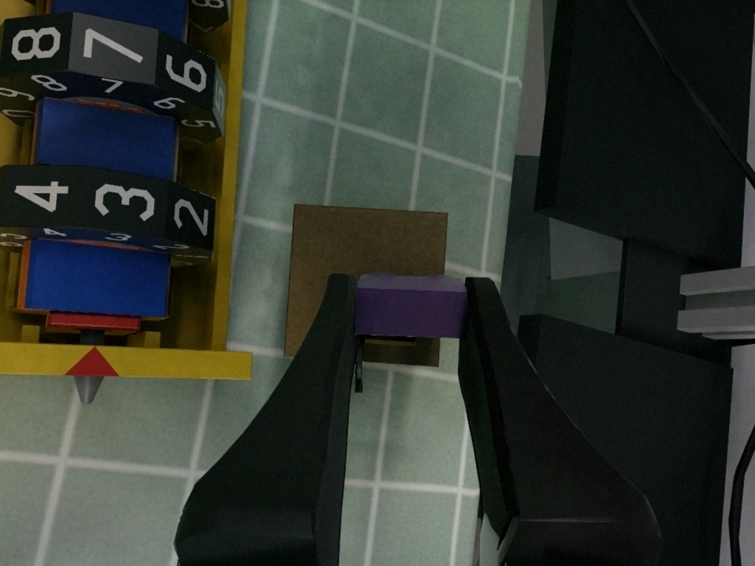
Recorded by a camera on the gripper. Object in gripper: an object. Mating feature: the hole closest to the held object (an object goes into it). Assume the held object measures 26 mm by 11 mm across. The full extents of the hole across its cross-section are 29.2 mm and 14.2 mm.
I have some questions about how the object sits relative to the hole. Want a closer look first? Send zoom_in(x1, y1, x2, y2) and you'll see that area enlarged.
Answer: zoom_in(260, 120, 550, 410)
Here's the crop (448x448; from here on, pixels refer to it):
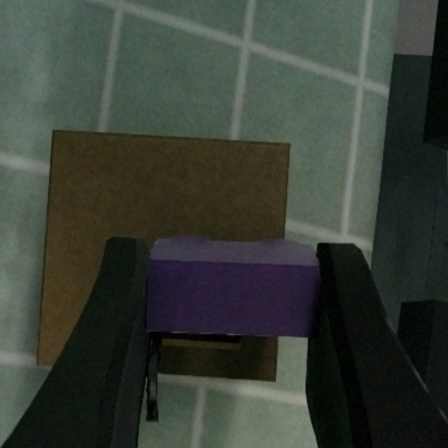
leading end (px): (233, 246)
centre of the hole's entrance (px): (171, 310)
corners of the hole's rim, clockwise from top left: (102, 270), (245, 280), (241, 350), (97, 340)
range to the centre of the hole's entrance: 21.4 cm
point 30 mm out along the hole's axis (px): (162, 313)
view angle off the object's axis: 9°
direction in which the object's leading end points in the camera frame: [0.05, -0.17, 0.98]
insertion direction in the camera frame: [0.04, 0.04, 1.00]

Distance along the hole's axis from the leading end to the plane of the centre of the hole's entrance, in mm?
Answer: Hard to tell from nearly end-on: roughly 0 to 15 mm. A side view would settle it.
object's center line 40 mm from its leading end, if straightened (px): (235, 235)
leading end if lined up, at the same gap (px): (168, 311)
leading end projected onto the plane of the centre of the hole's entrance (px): (233, 249)

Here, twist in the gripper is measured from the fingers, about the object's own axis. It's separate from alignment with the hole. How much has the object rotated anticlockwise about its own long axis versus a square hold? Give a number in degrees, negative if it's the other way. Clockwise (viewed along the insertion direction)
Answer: -1

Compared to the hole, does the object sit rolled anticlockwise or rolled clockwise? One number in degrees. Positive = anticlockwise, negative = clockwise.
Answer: 1

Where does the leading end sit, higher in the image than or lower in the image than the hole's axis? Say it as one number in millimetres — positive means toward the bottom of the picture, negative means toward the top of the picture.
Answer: -12.3

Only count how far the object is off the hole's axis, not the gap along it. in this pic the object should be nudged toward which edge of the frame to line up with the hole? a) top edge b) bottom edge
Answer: b

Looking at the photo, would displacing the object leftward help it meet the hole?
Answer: Yes

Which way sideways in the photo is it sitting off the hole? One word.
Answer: right

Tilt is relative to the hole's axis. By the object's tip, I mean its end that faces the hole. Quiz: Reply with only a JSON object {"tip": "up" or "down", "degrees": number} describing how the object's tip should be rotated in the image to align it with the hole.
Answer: {"tip": "down", "degrees": 12}

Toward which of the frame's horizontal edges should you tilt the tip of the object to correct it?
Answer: Toward the bottom edge
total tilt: 12°
